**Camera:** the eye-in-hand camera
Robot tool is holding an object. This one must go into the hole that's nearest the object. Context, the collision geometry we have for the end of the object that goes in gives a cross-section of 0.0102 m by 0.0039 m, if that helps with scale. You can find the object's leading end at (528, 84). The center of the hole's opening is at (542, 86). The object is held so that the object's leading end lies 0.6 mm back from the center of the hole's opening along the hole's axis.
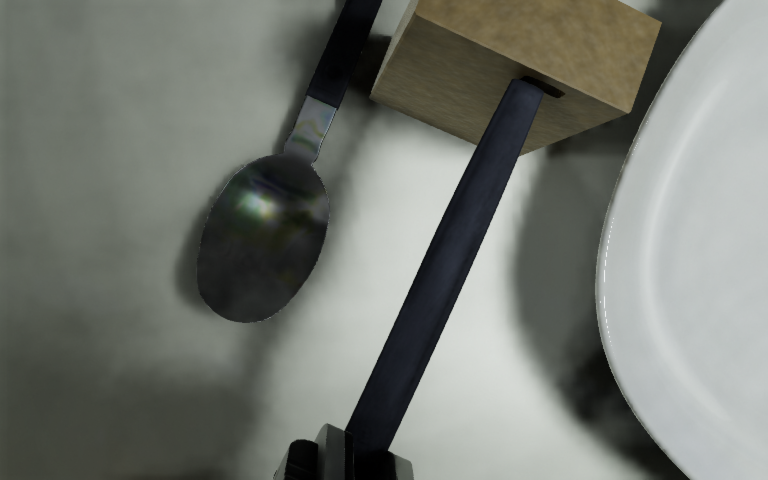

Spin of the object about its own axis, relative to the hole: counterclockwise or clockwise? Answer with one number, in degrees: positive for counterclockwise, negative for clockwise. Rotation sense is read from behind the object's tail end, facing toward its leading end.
12
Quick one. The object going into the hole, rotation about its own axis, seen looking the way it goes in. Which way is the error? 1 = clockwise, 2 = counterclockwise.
2
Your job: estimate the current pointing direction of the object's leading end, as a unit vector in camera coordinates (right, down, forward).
[0.42, -0.90, 0.06]
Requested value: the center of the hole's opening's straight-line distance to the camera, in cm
15.2 cm
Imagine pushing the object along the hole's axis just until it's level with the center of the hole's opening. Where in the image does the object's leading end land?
(529, 82)
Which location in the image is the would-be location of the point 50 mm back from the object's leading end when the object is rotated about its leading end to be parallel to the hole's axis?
(461, 266)
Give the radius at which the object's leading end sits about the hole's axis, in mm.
3.6 mm
